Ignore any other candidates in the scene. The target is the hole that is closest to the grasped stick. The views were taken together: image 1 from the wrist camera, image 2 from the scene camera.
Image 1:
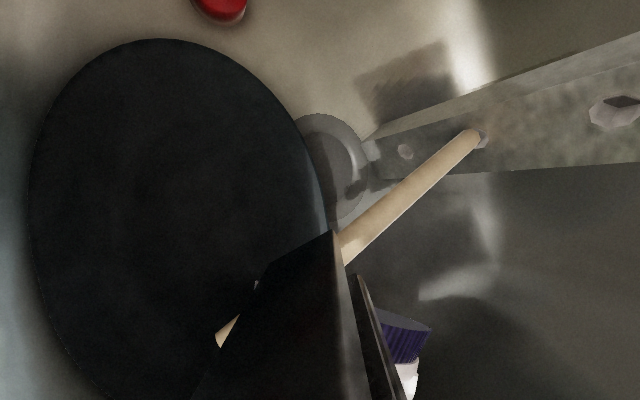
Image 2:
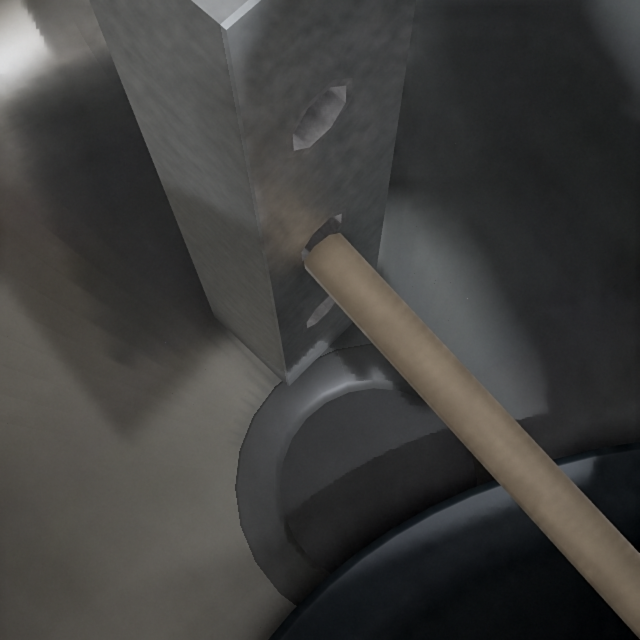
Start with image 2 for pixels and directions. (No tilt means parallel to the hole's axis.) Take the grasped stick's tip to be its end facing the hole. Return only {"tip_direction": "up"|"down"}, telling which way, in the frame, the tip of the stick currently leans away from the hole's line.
{"tip_direction": "up"}

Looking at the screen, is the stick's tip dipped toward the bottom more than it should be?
No

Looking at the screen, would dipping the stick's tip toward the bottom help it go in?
Yes

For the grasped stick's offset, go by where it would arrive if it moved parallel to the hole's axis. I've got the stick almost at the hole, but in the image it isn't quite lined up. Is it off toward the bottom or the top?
bottom

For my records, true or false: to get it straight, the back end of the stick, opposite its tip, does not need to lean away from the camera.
False

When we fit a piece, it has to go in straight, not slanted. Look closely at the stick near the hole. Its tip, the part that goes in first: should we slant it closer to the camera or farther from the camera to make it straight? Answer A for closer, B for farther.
A

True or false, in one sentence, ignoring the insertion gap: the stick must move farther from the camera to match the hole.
False, it must not move farther from the camera.

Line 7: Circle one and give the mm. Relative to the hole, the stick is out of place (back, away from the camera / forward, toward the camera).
Back, away from the camera, 1.0 mm

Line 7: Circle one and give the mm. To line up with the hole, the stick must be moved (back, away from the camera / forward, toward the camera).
Forward, toward the camera, 1.0 mm
